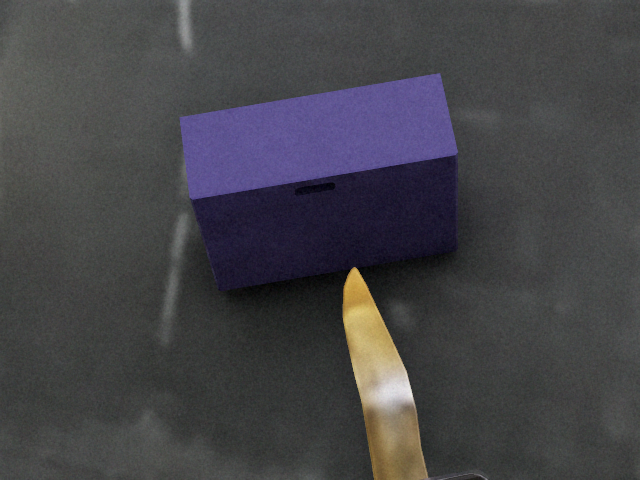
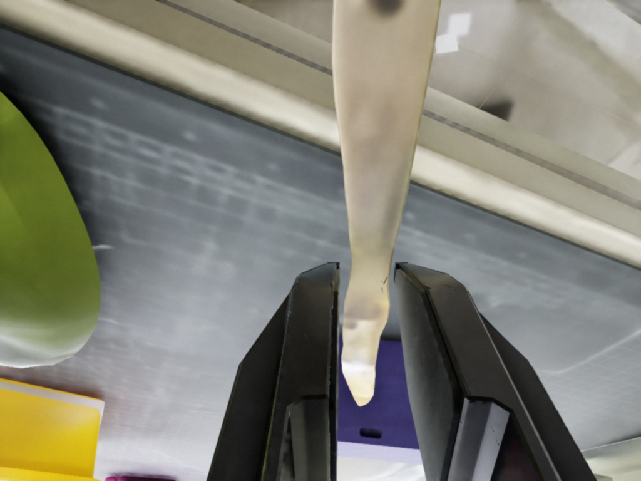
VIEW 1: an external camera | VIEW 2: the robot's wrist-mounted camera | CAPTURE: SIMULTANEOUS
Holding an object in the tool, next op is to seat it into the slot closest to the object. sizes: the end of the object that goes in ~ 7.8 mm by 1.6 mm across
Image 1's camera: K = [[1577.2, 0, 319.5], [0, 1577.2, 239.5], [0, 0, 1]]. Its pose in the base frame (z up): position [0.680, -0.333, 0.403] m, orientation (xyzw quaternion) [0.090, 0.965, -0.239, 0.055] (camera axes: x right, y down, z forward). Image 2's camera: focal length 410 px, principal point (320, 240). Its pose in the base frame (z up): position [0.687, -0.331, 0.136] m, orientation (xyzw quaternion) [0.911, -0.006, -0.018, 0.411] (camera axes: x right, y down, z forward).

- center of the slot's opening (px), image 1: (314, 188)
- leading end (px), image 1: (352, 266)
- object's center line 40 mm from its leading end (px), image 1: (384, 426)
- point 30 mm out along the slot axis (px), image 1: (334, 301)
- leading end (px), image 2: (360, 405)
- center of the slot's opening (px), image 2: (371, 433)
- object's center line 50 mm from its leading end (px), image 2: (365, 345)
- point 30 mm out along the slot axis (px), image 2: (376, 408)
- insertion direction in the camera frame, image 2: [0.03, 0.66, 0.75]
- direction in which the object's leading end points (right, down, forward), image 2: [0.04, 0.67, 0.74]
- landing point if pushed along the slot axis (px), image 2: (358, 422)
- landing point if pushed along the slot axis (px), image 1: (339, 193)

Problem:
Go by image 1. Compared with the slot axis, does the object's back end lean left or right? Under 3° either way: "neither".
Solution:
neither

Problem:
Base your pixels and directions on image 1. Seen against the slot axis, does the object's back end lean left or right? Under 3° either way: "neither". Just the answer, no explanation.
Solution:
neither

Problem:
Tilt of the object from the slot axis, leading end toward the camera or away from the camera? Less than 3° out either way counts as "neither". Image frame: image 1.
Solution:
neither

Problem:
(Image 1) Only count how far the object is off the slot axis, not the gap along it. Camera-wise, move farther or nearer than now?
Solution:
Nearer

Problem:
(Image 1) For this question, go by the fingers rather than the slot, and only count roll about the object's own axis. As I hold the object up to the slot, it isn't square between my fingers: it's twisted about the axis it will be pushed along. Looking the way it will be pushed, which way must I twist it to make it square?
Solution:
Counterclockwise

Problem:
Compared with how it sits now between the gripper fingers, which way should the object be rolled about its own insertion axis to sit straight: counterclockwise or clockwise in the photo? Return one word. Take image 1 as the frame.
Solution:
counterclockwise
